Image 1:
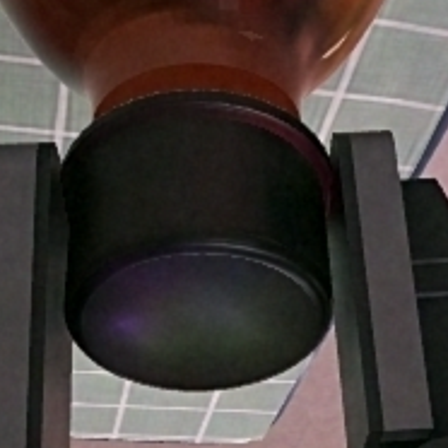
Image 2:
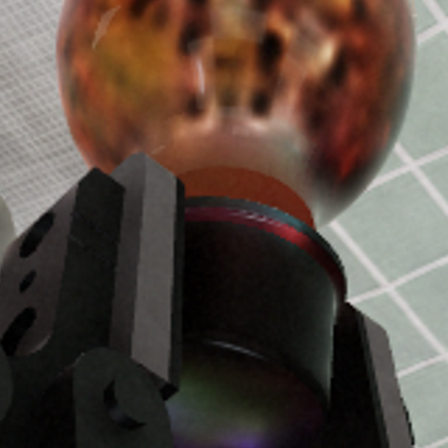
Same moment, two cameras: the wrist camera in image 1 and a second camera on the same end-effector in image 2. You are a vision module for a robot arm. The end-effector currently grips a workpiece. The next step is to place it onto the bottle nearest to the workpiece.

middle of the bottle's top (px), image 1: (197, 131)
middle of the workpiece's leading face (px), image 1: (198, 186)
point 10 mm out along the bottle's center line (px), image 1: (199, 196)
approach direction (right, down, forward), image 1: [-0.07, -0.85, 0.52]
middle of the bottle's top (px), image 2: (225, 234)
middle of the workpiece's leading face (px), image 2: (226, 275)
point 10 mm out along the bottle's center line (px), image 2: (222, 287)
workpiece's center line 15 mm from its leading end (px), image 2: (211, 371)
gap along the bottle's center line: 8.2 mm
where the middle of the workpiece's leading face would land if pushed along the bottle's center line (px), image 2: (228, 232)
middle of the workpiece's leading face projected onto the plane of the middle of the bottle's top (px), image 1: (197, 133)
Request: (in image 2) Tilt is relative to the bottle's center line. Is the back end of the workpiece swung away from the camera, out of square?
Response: Yes
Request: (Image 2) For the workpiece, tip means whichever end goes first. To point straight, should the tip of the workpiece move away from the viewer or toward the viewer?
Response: away
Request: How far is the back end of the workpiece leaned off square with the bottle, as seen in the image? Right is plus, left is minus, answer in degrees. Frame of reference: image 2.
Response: -4°
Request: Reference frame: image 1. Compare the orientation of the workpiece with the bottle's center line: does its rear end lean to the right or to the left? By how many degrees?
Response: 1 degree left
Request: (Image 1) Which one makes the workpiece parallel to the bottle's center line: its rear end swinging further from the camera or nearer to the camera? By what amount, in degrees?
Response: 7 degrees further
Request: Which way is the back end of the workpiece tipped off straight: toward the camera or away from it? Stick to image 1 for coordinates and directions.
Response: The back end is tipped toward the camera.
